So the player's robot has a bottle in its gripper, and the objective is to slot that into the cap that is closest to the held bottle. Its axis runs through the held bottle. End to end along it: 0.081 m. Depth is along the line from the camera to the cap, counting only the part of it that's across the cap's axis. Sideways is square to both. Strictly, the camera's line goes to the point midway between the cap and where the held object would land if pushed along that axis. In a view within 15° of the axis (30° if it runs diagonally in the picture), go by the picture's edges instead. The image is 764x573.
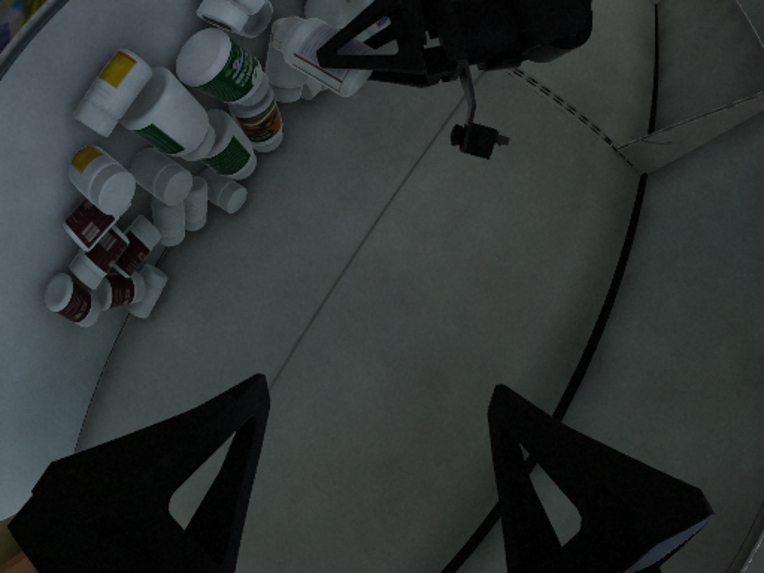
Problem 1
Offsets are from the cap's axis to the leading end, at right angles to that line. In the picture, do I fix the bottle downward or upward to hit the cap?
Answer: Fix it upward in the picture.
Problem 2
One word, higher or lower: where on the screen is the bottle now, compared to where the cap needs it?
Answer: lower
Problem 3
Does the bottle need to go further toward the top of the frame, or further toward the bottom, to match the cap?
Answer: Further toward the top
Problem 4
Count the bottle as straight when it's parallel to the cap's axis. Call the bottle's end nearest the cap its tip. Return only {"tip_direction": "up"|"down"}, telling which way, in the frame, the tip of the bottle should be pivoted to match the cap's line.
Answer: {"tip_direction": "down"}
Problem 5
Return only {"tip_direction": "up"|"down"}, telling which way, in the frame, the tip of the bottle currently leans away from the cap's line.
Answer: {"tip_direction": "up"}
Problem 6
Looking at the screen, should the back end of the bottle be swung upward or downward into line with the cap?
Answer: upward
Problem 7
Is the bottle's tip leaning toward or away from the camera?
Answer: It's leaning toward the camera.
